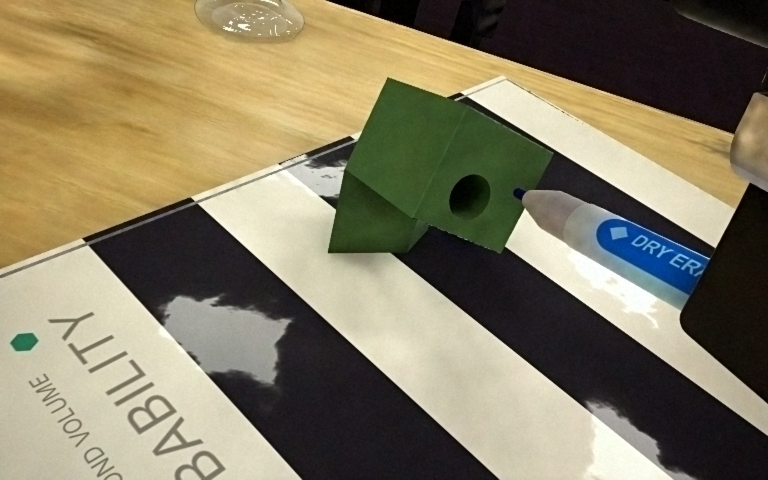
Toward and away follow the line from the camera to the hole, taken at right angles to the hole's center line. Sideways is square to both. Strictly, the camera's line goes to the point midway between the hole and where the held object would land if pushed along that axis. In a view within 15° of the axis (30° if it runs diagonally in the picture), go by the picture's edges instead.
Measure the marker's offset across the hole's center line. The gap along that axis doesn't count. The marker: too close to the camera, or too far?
Too far
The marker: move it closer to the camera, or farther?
Closer
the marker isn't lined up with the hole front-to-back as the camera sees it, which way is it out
back, away from the camera
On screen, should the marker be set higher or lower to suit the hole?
lower
